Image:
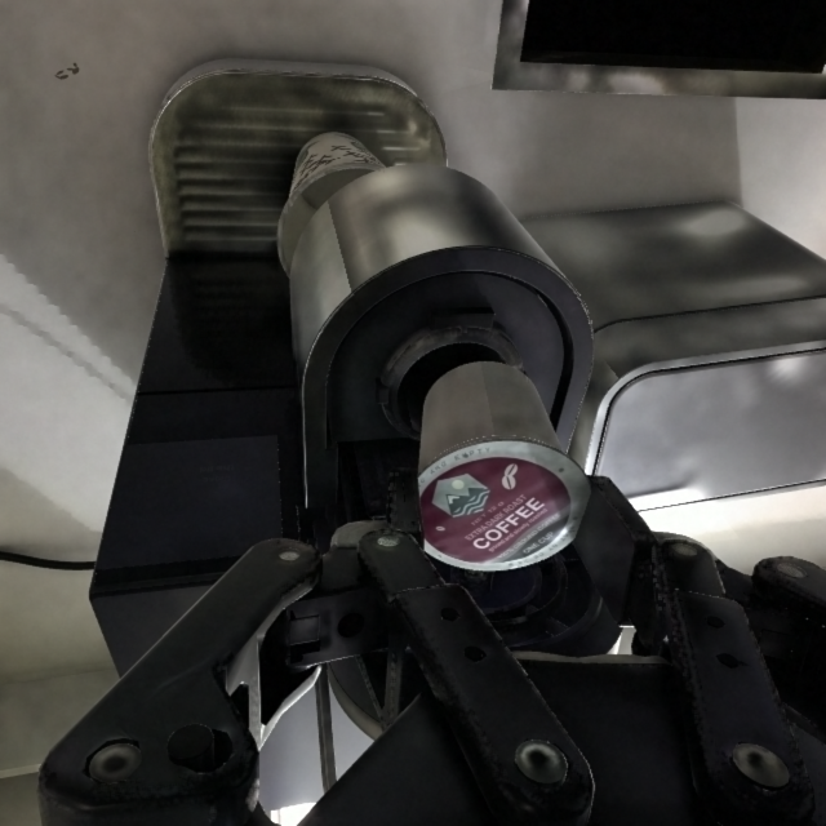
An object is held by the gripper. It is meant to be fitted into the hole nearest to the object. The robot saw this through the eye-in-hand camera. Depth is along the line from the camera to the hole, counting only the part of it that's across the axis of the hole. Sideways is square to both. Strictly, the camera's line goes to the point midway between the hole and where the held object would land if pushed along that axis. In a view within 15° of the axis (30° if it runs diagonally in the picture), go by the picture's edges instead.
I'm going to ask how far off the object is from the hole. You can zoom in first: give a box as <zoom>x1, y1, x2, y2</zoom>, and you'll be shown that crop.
<zoom>230, 140, 740, 650</zoom>
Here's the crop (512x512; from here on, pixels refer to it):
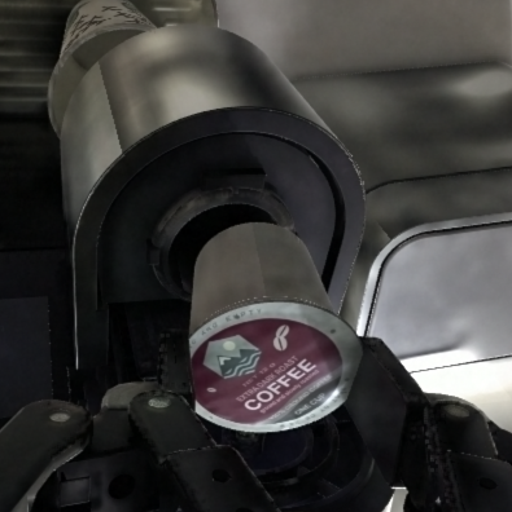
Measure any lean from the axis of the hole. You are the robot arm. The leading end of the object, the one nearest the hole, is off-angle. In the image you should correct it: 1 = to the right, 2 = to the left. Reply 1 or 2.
2
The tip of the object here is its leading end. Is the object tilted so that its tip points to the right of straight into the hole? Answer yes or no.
yes
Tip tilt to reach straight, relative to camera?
5° toward the camera.
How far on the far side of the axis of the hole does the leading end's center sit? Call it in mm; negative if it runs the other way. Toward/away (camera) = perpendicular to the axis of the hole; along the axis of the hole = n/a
-22
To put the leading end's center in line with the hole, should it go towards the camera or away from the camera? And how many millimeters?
away, 22 mm
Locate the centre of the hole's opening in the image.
x=226, y=254
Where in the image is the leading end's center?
x=252, y=269
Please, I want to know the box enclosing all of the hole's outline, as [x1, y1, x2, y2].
[169, 204, 283, 298]
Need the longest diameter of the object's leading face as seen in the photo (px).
117 px
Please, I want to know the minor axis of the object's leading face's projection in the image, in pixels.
91 px
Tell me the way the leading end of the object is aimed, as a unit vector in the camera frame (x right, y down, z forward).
[-0.01, -0.62, 0.79]
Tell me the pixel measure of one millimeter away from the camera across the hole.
2.0
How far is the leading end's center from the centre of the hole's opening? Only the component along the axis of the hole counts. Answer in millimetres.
38 mm
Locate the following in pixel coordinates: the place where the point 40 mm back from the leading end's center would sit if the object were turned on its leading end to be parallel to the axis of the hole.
x=293, y=359
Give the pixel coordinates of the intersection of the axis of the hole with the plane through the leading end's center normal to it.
x=254, y=320
